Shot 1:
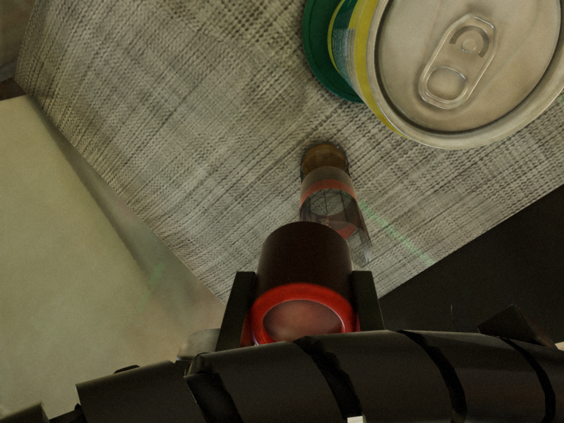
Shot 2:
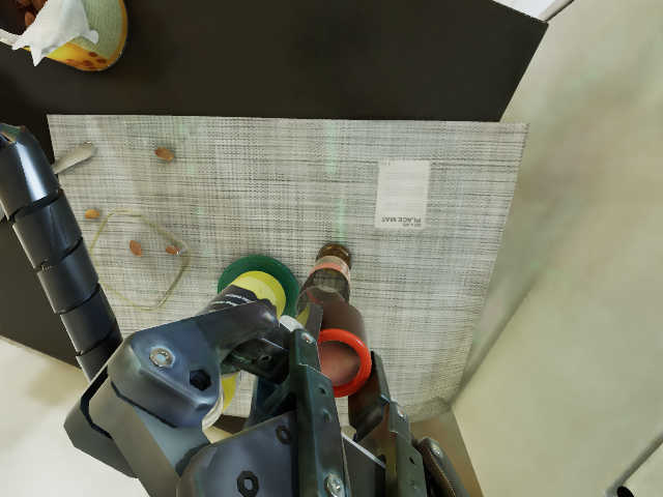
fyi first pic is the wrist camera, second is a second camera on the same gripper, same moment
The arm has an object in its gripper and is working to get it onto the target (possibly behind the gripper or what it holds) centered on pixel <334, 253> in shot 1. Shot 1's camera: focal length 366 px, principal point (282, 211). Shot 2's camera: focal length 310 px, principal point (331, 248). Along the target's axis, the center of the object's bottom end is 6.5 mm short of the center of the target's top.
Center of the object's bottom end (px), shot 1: (305, 259)
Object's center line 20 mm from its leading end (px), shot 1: (304, 292)
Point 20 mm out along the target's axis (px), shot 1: (338, 281)
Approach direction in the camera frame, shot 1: [0.05, -0.44, 0.89]
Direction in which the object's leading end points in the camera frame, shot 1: [0.06, -0.50, 0.87]
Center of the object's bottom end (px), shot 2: (333, 329)
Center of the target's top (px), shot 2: (320, 309)
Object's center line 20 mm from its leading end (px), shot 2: (332, 347)
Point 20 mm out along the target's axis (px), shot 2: (315, 325)
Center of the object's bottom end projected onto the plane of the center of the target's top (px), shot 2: (334, 324)
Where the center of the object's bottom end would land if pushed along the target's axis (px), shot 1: (304, 251)
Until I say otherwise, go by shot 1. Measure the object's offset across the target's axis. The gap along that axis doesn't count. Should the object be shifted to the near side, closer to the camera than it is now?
No
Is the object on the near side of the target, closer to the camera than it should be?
Yes
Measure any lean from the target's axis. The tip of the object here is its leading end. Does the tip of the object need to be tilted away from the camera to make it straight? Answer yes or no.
yes
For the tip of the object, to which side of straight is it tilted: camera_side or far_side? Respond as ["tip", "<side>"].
["tip", "camera_side"]
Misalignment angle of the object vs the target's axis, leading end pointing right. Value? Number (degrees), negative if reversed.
1
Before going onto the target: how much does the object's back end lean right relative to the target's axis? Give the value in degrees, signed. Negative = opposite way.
-1
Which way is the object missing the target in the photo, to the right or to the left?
It's missing it to the left.
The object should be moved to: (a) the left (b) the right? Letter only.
b
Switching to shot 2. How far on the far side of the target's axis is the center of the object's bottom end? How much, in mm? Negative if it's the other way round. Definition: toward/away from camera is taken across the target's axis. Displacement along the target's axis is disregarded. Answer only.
7.3
